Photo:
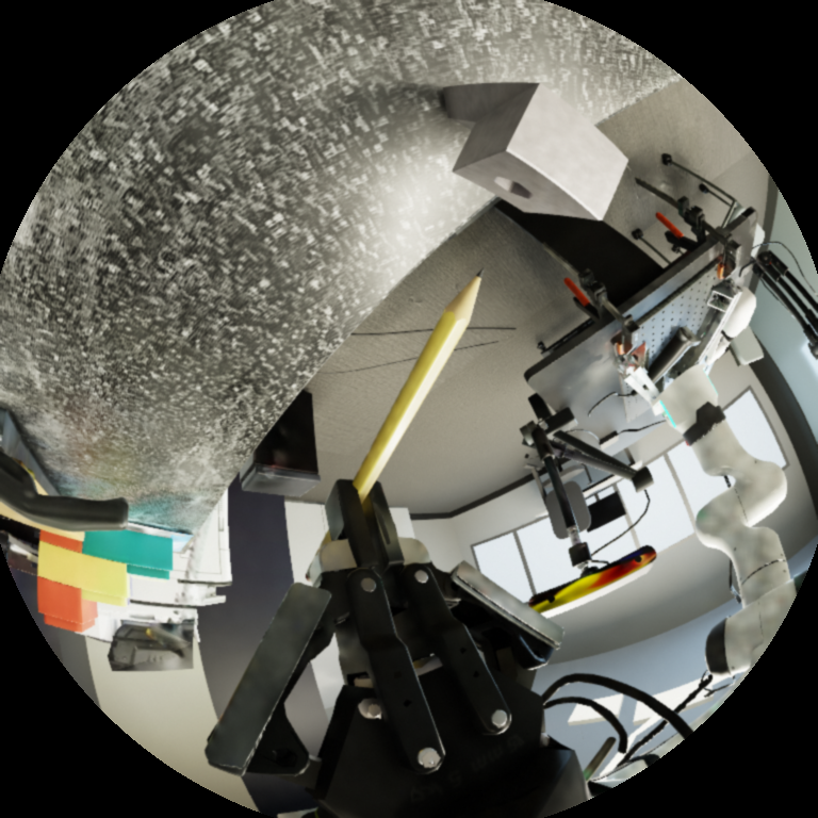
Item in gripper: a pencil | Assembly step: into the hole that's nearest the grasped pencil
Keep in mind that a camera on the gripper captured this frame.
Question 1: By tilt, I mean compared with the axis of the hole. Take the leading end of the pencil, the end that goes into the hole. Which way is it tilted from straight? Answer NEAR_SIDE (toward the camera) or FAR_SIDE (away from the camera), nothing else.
FAR_SIDE
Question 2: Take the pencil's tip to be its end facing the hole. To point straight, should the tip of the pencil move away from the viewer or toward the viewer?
toward
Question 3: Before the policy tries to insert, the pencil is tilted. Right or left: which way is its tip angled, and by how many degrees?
Right, 3 degrees
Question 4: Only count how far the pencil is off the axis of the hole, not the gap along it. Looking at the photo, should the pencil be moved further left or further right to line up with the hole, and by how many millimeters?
Further left, 2.1 mm
